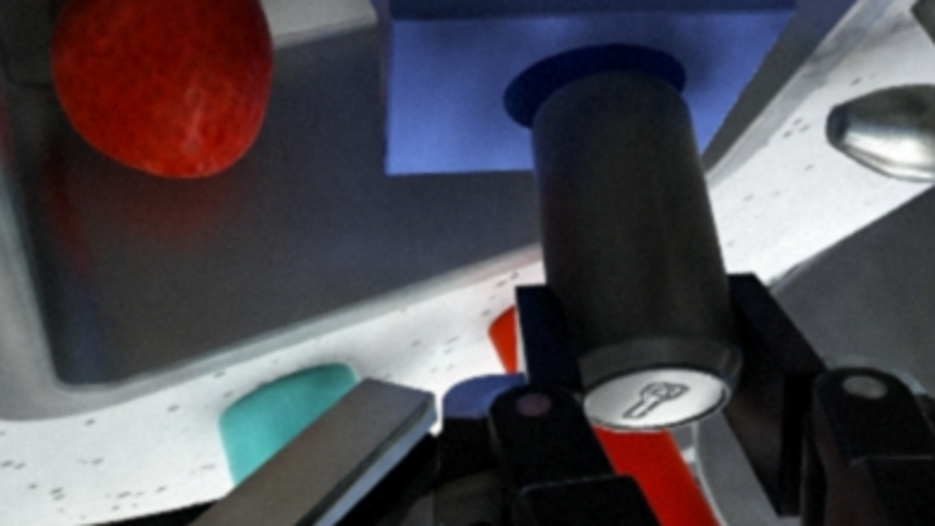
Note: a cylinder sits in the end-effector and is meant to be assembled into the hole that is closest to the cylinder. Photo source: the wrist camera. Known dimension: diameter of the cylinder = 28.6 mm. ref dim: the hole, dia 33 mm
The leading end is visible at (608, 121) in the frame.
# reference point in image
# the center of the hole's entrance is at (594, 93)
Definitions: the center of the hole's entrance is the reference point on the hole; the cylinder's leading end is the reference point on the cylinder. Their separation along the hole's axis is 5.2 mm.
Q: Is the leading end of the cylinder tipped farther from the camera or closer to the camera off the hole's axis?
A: Farther

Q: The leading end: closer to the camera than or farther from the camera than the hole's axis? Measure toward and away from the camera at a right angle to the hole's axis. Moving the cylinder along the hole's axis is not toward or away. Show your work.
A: Leading end at (608, 121), hole at (594, 93)
Gap along the axis ≈ 5.2 mm
Pushed straight in, it lands at (605, 96)
Its miss has a component of 4.4 px farther from the camera
Scale that way ≈ 2.63 px/mm
Offset = 4.4 / 2.63 = 1.7 mm
=> Farther

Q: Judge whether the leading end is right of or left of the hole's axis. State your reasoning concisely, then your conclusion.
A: Leading end at (608, 121), hole at (594, 93)
Gap along the axis ≈ 5.2 mm
Pushed straight in, it lands at (605, 96)
Its miss has a component of 10.4 px right
Scale that way ≈ 5.59 px/mm
Offset = 10.4 / 5.59 = 1.9 mm
=> Right

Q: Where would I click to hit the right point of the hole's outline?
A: (686, 78)

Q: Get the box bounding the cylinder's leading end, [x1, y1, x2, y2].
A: [531, 68, 687, 168]

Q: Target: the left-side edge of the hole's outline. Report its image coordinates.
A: (503, 107)

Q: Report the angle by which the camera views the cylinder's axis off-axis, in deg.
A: 51

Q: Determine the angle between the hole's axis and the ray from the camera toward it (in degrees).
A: 62

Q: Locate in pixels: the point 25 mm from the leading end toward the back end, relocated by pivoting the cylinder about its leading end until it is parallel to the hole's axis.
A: (628, 251)
